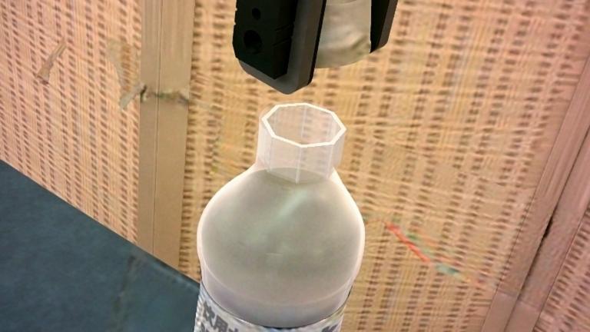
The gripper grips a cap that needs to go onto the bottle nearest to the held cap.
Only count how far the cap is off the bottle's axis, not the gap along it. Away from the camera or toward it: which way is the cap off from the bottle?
away

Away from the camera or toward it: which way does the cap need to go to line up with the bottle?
toward

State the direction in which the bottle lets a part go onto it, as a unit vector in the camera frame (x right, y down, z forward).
[-0.11, 0.81, 0.57]

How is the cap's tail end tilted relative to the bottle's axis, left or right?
Left

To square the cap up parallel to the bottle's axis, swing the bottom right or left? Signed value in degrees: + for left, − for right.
7.2

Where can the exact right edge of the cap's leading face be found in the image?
(370, 49)

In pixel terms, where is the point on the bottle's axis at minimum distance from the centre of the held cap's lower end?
(314, 51)

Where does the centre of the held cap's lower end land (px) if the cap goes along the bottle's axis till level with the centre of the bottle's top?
(305, 120)

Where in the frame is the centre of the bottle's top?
(304, 123)

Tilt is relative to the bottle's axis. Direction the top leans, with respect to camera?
Away from the camera.

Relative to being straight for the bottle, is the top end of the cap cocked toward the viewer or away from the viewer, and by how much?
Away from the viewer, 5.3°

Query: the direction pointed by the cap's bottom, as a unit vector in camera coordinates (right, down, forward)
[0.00, 0.87, 0.49]

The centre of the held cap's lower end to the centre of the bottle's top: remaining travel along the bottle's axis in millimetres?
24.8 mm

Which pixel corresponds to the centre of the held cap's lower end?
(316, 47)
